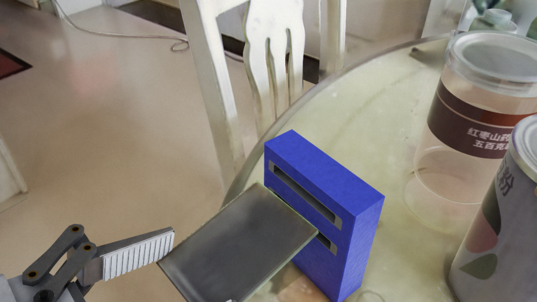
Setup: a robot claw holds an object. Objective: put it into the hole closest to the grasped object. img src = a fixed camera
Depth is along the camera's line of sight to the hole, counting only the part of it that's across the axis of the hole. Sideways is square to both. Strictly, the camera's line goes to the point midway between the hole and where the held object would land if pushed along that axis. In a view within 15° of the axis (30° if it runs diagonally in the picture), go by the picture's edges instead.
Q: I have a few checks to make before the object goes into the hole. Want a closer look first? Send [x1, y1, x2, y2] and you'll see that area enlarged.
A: [120, 2, 420, 302]
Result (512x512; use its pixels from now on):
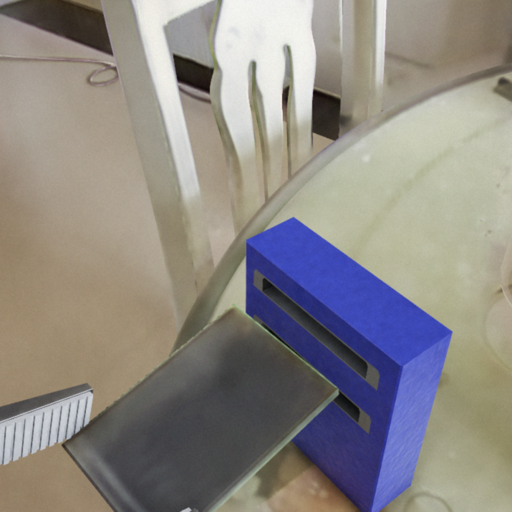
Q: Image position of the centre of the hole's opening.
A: (311, 324)
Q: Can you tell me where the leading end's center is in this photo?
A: (283, 345)
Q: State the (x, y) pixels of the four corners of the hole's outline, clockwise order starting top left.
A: (262, 276), (368, 364), (365, 379), (262, 291)
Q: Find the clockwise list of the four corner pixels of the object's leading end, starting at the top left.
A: (233, 301), (338, 386), (339, 394), (235, 309)
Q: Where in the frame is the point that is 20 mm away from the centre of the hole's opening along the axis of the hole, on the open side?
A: (279, 343)
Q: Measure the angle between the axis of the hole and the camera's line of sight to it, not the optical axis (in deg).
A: 60°
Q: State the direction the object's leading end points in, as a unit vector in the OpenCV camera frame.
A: [0.73, -0.58, 0.36]
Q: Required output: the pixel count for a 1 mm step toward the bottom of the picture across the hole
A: 2.1
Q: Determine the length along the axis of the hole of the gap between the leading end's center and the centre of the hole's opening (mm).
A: 18 mm
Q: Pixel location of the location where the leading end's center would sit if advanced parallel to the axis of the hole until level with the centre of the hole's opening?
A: (311, 328)
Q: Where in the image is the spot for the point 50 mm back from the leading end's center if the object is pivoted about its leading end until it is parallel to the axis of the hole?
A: (196, 397)
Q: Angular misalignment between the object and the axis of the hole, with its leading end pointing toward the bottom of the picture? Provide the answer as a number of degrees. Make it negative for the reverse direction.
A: -10
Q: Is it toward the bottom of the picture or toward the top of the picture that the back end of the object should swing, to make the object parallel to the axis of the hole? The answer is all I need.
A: up
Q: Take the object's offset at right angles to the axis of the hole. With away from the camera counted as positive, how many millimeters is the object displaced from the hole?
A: 2 mm
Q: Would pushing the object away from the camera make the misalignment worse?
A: Yes
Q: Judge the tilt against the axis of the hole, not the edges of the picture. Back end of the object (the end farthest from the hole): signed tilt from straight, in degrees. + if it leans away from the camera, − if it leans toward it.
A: 9°
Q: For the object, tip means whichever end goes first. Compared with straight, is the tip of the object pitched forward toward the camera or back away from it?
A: The tip is pitched forward toward the camera.
